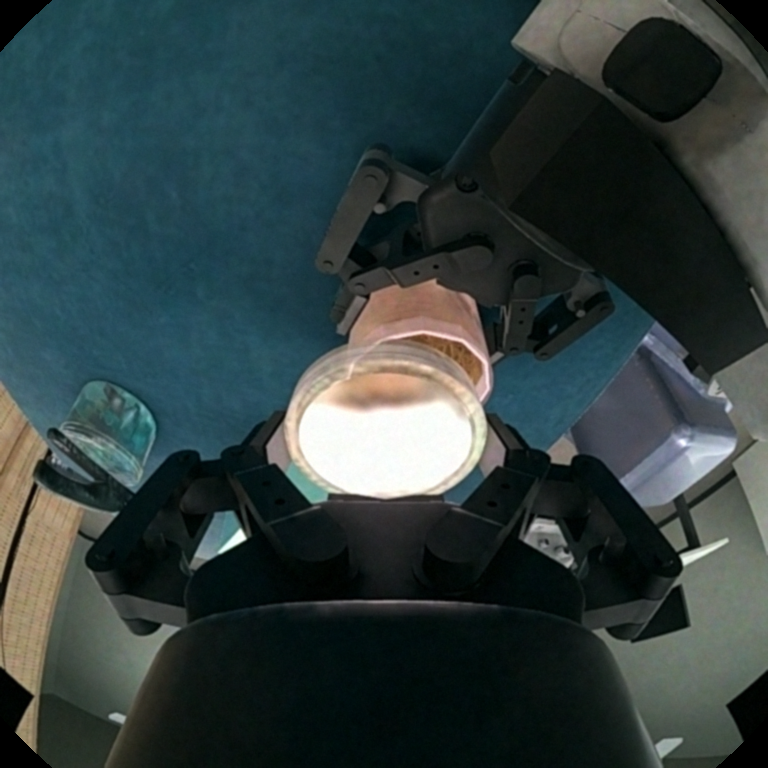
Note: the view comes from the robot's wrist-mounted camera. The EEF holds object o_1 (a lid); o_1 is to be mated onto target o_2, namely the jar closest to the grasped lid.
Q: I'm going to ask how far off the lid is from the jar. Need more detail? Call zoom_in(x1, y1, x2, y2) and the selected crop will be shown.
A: zoom_in(210, 130, 590, 510)
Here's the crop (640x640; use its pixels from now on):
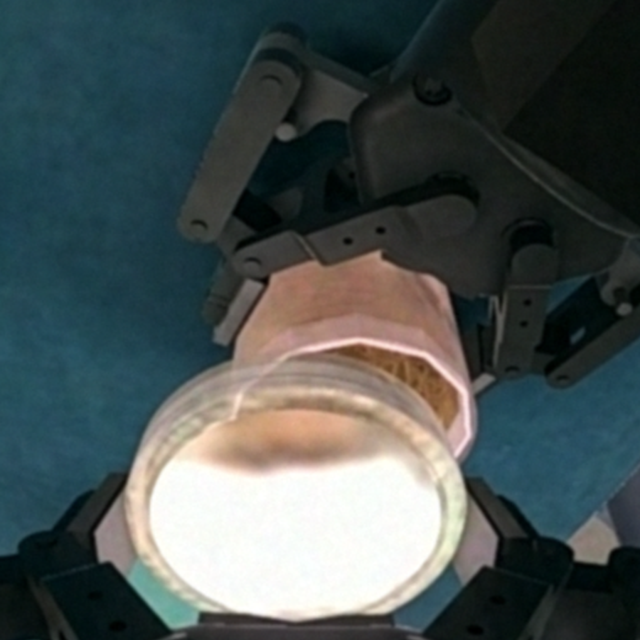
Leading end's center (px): (295, 493)
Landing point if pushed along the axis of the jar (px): (295, 412)
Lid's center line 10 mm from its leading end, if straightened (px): (295, 525)
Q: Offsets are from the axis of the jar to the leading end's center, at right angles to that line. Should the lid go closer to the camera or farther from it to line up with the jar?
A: Farther
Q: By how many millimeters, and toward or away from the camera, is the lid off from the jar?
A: 11.3 mm toward the camera.
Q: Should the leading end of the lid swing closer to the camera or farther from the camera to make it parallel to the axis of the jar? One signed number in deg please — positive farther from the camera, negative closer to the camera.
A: -11
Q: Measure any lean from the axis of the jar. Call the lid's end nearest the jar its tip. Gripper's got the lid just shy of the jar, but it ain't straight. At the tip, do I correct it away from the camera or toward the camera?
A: Toward
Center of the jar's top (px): (347, 436)
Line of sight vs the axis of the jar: 48 degrees
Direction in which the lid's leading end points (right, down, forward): [0.01, -0.58, 0.81]
